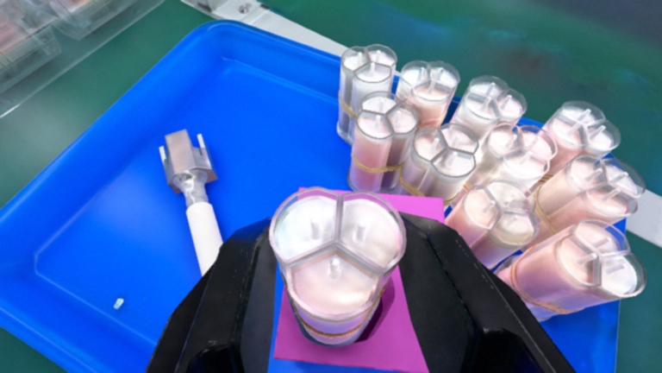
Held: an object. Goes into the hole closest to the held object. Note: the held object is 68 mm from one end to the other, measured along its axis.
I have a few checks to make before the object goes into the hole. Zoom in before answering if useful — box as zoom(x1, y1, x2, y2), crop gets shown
zoom(210, 163, 420, 373)
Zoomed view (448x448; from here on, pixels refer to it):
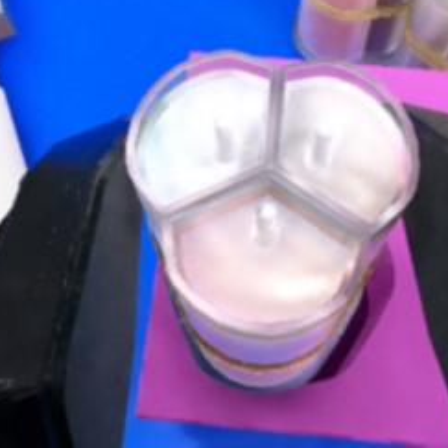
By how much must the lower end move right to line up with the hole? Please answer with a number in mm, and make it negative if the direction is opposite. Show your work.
Lower end at (262, 282), hole at (295, 274)
Gap along the axis ≈ 1.5 mm
Pushed straight in, it lands at (262, 284)
Its miss has a component of 33.1 px left
Scale that way ≈ 5.07 px/mm
Offset = 33.1 / 5.07 = 6.5 mm
Answer: +6.5
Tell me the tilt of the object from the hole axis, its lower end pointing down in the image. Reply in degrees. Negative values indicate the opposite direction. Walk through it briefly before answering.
Lower end at (262, 282)
50 mm back along its center line: (268, 204)
If it were straight, that would be at (263, 212)
The difference has a component of 8.3 px up in the image
At about 7.46 px/mm, that's 8.3 / 7.46 = 1.1 mm
Its rear end leans asin(1.1 / 50) = 1° that way, so its lower end points down in the image
Answer: +1
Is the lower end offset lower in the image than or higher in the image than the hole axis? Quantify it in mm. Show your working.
Lower end at (262, 282), hole at (295, 274)
Gap along the axis ≈ 1.5 mm
Pushed straight in, it lands at (262, 284)
Its miss has a component of 10.2 px down in the image
Scale that way ≈ 5.25 px/mm
Offset = 10.2 / 5.25 = 1.9 mm
Answer: Lower, 1.9 mm
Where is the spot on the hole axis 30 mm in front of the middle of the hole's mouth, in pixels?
(303, 237)
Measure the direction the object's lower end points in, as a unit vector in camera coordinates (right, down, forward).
[-0.01, 0.50, 0.87]
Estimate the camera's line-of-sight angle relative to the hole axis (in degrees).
11 degrees
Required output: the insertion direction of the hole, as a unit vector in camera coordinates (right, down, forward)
[0.00, 0.48, 0.88]
